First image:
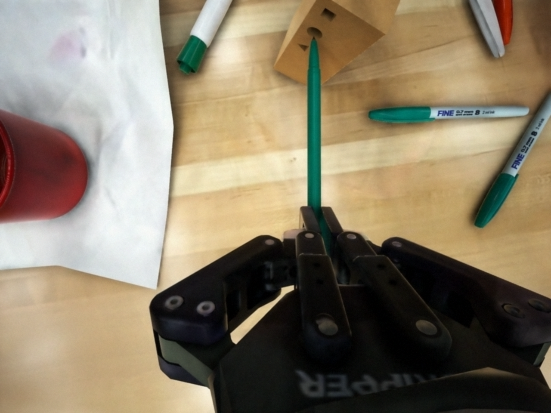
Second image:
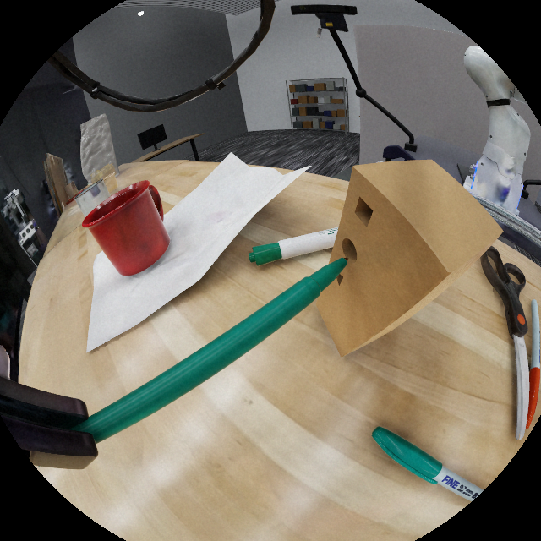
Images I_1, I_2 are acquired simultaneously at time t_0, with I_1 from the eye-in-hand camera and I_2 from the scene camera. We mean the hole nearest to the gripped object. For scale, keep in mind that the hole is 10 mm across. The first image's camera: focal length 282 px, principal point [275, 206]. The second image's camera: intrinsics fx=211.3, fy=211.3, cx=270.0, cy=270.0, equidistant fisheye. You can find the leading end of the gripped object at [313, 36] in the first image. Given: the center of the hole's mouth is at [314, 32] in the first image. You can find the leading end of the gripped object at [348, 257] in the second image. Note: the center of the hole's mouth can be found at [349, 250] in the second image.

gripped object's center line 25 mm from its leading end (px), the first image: [313, 76]
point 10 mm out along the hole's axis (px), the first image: [308, 48]
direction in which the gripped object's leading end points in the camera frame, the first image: [0.00, -1.00, 0.03]
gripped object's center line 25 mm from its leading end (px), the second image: [304, 292]
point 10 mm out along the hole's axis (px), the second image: [326, 258]
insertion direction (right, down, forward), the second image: [0.94, -0.32, 0.13]
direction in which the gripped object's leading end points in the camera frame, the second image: [0.77, -0.49, 0.42]
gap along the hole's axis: 0 mm
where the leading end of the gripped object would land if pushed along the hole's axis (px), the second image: [348, 257]
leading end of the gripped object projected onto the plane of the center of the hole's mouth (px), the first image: [313, 36]

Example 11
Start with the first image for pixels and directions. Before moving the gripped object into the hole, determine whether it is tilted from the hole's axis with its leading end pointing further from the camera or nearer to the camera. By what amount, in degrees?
5° further

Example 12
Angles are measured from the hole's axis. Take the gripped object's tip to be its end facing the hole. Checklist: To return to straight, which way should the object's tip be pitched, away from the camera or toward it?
The tip should be pitched 5° toward the camera.

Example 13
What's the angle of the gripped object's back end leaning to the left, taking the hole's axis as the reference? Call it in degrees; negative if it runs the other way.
-21

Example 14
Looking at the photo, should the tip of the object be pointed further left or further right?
It should be pointed further right.

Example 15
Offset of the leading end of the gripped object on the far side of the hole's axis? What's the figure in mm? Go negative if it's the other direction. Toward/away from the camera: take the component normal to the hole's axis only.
3

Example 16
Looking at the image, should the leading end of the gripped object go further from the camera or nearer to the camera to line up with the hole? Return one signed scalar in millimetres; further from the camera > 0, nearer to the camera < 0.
-3
